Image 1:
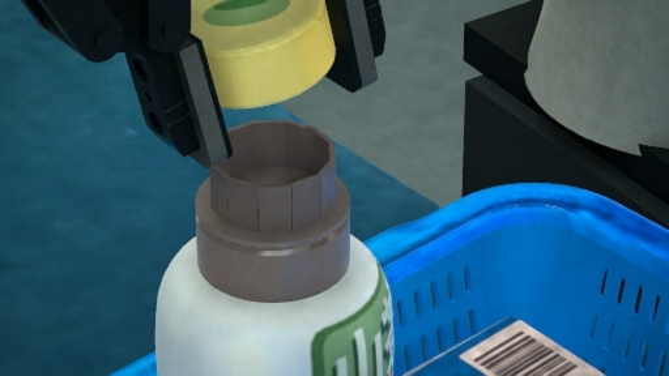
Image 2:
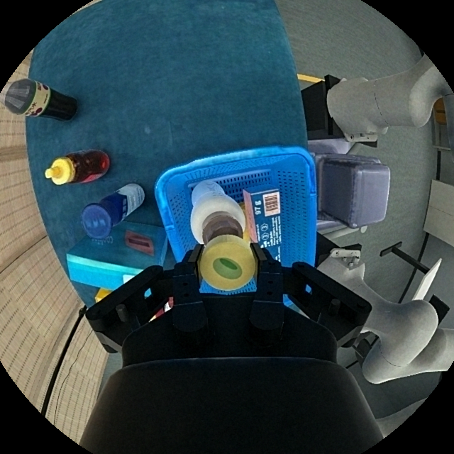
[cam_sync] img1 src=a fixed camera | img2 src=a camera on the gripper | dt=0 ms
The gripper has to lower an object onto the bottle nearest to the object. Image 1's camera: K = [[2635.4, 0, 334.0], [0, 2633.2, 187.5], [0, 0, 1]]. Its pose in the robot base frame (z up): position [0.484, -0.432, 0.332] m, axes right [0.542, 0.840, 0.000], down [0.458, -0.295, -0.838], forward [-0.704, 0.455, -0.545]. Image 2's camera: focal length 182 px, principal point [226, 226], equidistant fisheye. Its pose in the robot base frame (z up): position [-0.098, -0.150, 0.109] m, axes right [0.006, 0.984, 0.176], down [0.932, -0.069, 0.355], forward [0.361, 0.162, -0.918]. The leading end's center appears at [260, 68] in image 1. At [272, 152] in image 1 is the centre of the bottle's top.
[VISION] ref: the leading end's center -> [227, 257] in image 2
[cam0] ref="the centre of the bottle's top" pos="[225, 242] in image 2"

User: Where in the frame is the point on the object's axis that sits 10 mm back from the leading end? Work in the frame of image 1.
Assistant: [252, 35]
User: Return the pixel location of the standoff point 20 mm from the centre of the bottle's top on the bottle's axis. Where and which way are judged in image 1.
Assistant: [271, 88]
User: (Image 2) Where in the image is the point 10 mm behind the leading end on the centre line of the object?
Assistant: [227, 263]
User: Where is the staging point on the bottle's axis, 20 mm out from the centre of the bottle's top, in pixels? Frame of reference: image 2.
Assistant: [229, 252]
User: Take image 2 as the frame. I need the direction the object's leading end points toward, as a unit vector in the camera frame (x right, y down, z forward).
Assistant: [-0.01, -0.28, 0.96]
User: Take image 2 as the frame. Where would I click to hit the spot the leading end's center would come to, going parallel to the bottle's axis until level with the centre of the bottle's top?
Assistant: [222, 243]
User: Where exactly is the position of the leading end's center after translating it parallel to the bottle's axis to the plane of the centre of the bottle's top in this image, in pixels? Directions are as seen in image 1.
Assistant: [262, 156]
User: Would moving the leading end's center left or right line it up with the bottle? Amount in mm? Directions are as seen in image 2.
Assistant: 3.3 mm right
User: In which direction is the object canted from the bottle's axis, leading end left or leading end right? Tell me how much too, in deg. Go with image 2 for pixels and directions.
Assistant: 8° right
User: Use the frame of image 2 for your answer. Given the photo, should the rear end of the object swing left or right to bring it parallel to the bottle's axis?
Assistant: right
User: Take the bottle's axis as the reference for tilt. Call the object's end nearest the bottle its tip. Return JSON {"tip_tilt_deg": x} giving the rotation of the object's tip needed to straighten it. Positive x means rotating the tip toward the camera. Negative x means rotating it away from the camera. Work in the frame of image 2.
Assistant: {"tip_tilt_deg": 8}
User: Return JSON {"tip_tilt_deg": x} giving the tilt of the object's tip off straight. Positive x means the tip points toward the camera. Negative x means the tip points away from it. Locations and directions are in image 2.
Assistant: {"tip_tilt_deg": -8}
